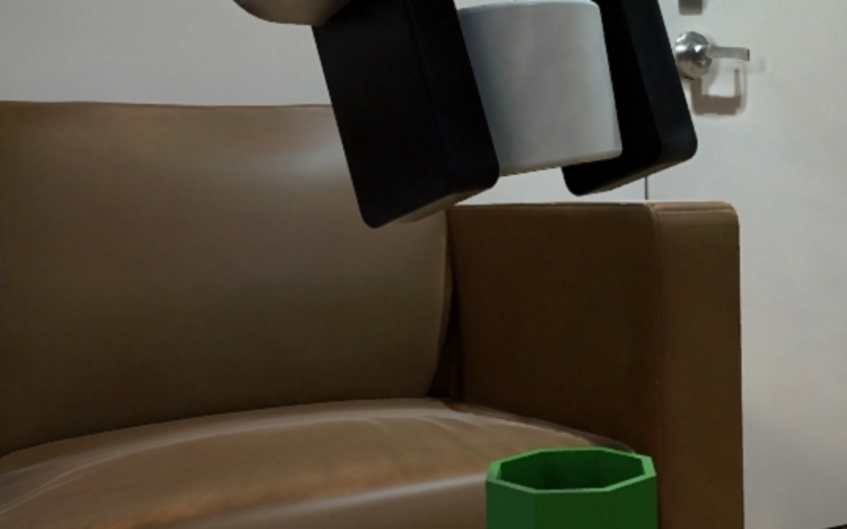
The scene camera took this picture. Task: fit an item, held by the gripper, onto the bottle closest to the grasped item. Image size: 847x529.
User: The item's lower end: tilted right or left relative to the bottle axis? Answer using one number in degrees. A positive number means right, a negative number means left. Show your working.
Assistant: Lower end at (514, 174)
20 mm back along its center line: (489, 26)
If it were straight, that would be at (509, 25)
The difference has a component of 20.7 px left
At about 7.47 px/mm, that's 20.7 / 7.47 = 2.8 mm
Its top leans asin(2.8 / 20) = 8° that way, so its lower end points right
So: +8
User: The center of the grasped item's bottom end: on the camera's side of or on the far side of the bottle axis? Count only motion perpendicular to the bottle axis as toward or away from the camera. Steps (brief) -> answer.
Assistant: Lower end at (514, 174), bottle at (571, 468)
Gap along the axis ≈ 41.0 mm
Pushed straight on, it lands at (523, 473)
Its miss has a component of 3.2 px towards the camera
Scale that way ≈ 1.93 px/mm
Offset = 3.2 / 1.93 = 1.7 mm
So: Camera's side
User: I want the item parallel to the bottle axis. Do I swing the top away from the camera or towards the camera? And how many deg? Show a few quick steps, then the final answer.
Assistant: If it were straight, the item would be seen about 91° from end-on
It's seen about 90° from end-on
Its top leans 91 - 90 = 1° towards the camera, so its lower end points away from the camera
So: Away, 1°
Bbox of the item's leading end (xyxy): [404, 156, 623, 192]
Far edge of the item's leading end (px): (516, 174)
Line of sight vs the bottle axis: 75°
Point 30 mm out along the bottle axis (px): (565, 253)
